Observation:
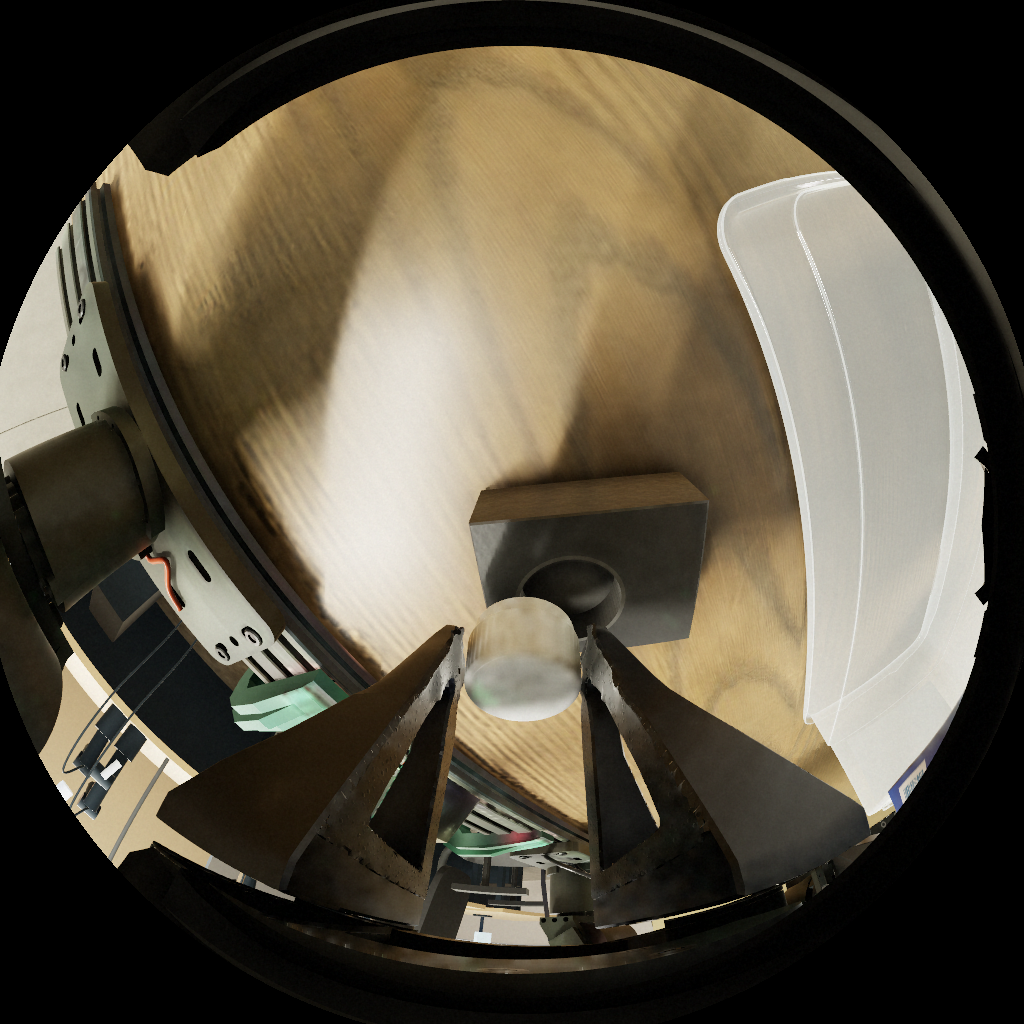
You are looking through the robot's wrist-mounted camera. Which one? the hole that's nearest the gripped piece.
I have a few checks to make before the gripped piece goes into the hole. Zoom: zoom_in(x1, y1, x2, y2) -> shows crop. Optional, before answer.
zoom_in(340, 430, 660, 750)
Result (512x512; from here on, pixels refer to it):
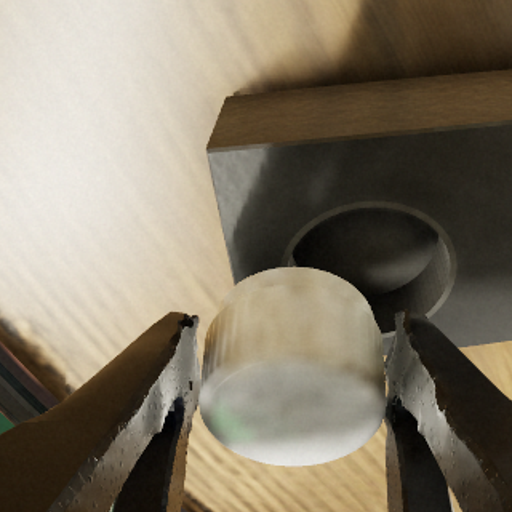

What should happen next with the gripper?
Move the gripped piece 14.1 mm right and 3.6 mm closer to the camera. Then slide it straight in.
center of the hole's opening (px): [369, 276]
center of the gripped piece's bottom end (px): [294, 328]
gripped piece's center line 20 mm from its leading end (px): [292, 413]
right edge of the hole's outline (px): [450, 272]
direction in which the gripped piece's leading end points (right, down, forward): [0.04, -0.39, 0.92]
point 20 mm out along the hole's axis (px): [377, 351]
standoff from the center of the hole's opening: 10.1 mm
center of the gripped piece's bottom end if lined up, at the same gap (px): [372, 311]
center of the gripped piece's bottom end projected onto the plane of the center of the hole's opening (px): [296, 293]
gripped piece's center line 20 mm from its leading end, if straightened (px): [289, 414]
